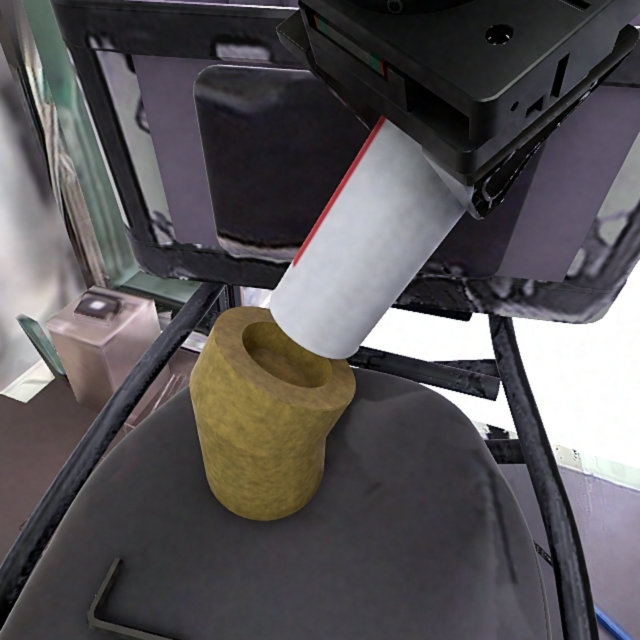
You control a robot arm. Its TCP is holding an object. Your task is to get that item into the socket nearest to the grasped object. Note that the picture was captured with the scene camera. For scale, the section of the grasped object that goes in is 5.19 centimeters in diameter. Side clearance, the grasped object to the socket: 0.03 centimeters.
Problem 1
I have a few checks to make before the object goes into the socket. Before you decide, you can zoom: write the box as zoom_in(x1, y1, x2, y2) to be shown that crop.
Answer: zoom_in(150, 40, 530, 420)
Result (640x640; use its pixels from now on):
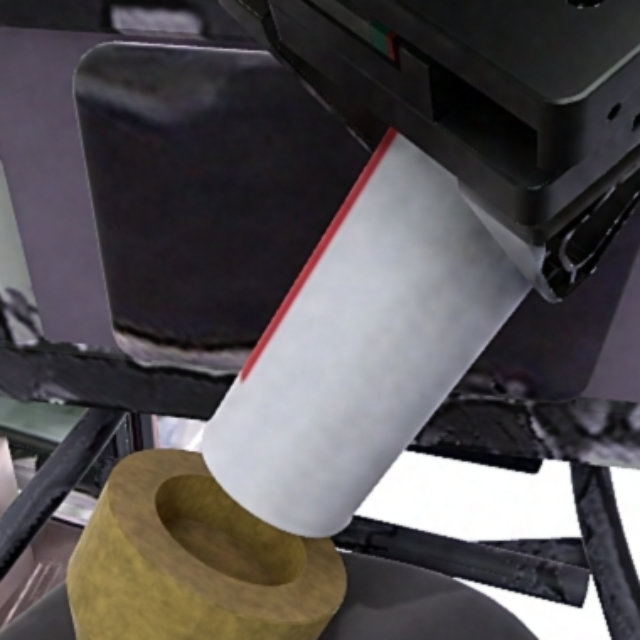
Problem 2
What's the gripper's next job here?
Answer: Swing the object's tail end 3.9 degrees left and 4.0 degrees farther from the camera, pivoting on its leading end. Move the object 3.7 mm left and 1.8 mm farther from the camera. Then push it straight in.
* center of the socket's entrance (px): [233, 526]
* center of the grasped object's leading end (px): [276, 474]
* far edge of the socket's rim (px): [252, 493]
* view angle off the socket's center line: 59.7 degrees
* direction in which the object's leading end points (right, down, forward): [-0.50, 0.72, 0.48]
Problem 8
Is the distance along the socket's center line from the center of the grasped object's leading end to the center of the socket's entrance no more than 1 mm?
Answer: no
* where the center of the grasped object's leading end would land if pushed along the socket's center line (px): [241, 535]
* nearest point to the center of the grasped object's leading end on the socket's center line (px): [267, 466]
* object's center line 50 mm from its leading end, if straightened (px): [359, 332]
